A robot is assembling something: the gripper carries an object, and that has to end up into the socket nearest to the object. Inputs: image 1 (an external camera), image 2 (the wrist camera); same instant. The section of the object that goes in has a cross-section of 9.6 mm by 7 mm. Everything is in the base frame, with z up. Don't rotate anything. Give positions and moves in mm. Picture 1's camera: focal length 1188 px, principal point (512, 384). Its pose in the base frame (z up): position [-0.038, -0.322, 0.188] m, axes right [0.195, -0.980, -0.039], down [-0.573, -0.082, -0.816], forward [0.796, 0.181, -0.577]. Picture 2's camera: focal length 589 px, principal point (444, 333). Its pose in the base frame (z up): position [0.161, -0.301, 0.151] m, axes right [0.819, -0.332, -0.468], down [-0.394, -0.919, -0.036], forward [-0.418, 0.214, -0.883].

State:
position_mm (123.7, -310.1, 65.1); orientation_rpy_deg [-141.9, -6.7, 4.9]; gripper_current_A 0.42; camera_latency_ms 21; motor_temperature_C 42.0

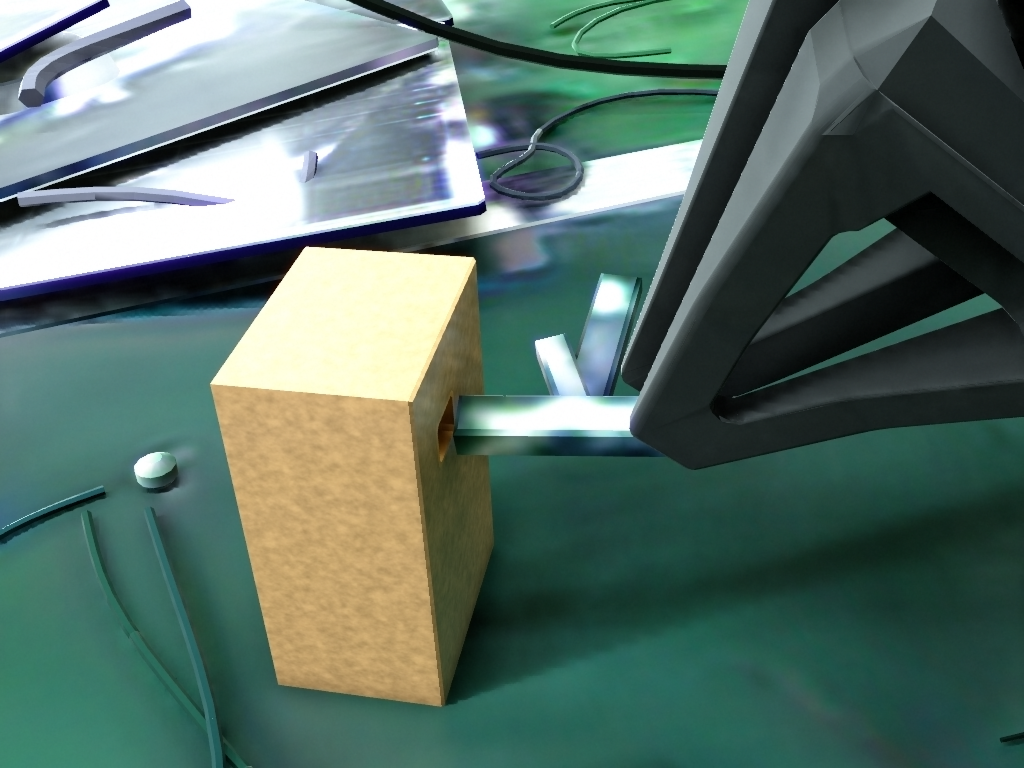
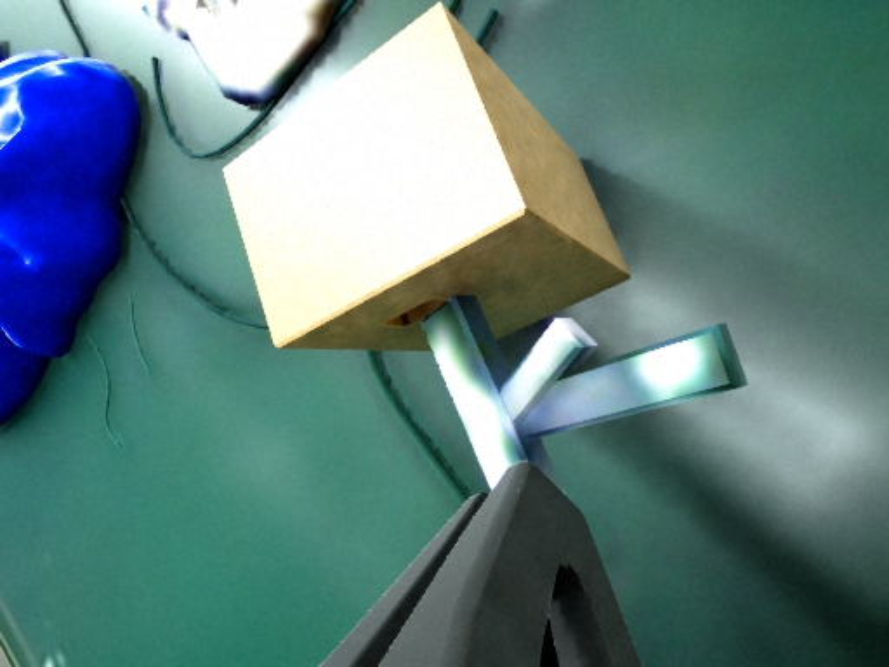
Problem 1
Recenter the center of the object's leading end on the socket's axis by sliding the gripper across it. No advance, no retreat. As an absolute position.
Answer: (119.3, -310.1, 67.5)

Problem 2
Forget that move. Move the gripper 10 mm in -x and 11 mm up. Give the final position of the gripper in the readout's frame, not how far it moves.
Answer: (113.7, -310.1, 76.1)
